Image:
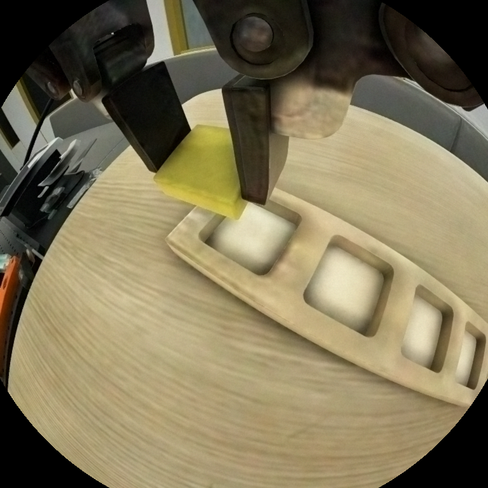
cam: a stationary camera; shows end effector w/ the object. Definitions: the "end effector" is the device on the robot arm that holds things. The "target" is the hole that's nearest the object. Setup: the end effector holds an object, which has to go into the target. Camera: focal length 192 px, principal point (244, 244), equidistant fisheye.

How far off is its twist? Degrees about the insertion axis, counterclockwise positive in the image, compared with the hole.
+8.0
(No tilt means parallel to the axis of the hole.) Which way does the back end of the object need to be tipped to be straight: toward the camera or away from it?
The back end needs to be tipped away from the camera.
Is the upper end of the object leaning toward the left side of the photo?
Yes
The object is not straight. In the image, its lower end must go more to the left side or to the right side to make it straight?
left
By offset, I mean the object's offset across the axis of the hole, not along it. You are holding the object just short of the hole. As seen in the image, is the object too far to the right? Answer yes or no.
No
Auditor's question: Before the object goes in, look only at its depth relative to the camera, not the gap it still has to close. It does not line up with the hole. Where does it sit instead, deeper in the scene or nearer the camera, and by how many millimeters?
Deeper in the scene, 8.3 mm
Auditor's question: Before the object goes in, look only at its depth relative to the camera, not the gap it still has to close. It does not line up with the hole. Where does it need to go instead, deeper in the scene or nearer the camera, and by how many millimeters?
Nearer the camera, 8.3 mm
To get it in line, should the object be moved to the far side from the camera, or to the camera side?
To the camera side, 8.3 mm.
